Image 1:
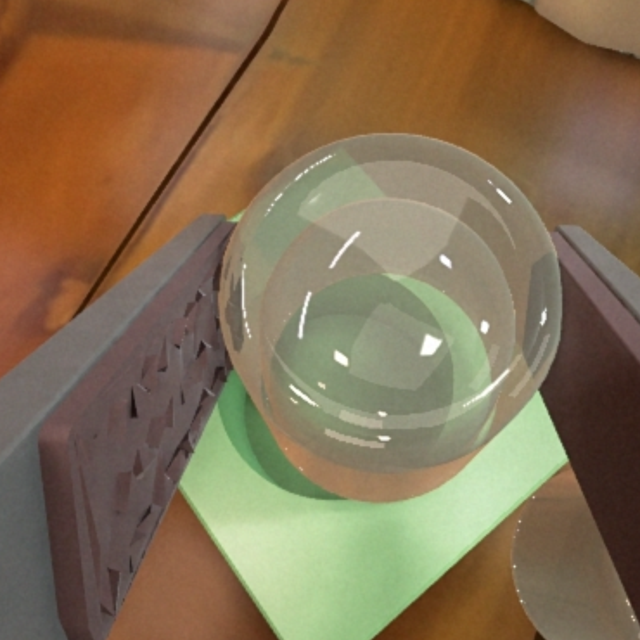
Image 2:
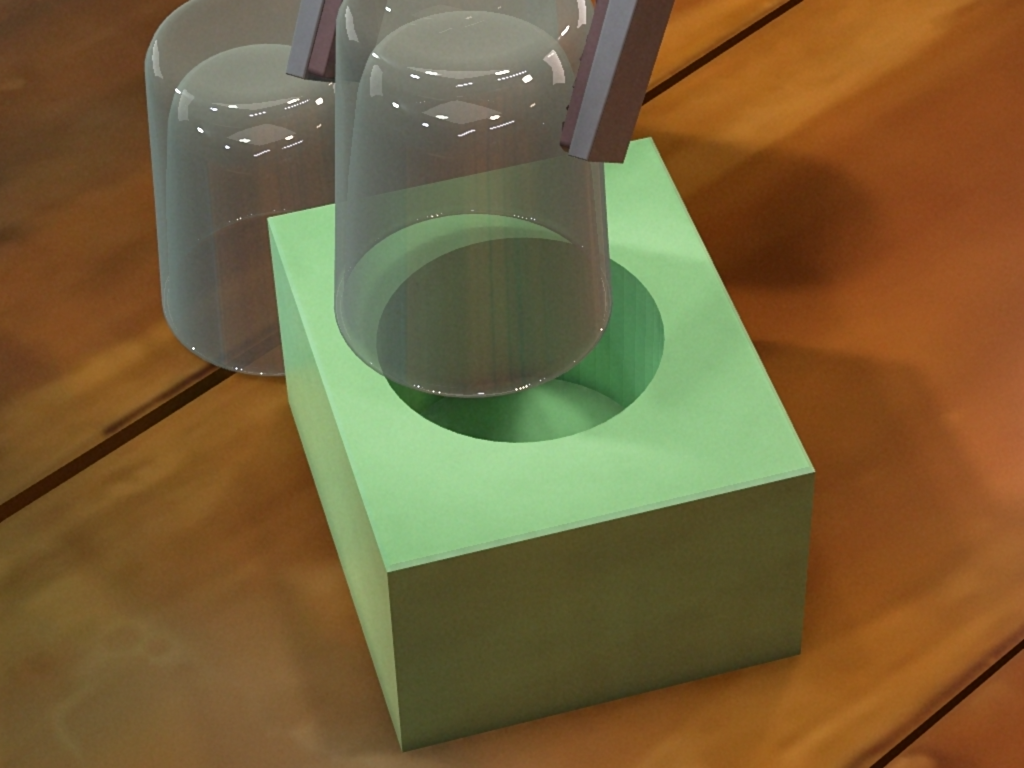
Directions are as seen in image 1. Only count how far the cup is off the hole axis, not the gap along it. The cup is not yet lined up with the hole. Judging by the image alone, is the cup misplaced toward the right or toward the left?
Toward the right

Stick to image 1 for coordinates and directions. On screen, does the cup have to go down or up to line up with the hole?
Up

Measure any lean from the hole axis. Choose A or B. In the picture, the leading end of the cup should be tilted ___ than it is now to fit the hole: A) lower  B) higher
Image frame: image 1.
A

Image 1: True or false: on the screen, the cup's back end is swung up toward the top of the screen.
False

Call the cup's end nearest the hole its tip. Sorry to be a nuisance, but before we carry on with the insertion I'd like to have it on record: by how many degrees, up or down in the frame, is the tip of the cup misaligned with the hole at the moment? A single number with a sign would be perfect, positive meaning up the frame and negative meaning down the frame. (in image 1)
+1.8°
